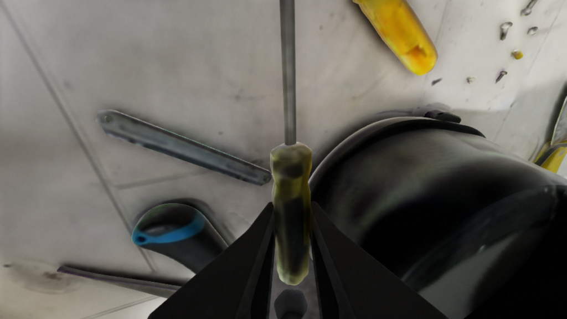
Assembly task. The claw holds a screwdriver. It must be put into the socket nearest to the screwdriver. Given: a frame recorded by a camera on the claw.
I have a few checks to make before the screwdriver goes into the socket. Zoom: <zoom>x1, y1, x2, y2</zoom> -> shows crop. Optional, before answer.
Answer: <zoom>200, 139, 380, 319</zoom>
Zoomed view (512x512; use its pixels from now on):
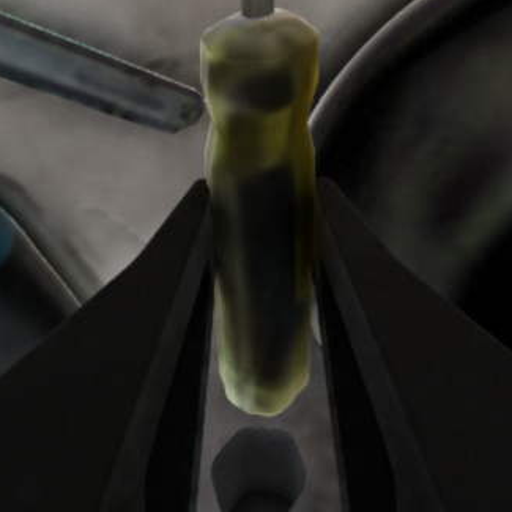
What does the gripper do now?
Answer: Swing the screwdriver's back end 4 degrees closer to the camera, pivoting on its leading end. Move the screwdriver 2.3 mm left and 1.5 mm closer to the camera. Then guide it straight in.
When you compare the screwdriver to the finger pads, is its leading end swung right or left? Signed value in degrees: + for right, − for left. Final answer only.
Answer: 0
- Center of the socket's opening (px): (258, 472)
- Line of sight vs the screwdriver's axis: 36 degrees
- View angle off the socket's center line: 26 degrees
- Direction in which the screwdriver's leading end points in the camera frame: [0.04, 0.90, 0.43]
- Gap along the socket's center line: 31.6 mm
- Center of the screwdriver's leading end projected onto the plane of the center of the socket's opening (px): (267, 465)
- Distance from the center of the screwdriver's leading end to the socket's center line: 2.7 mm
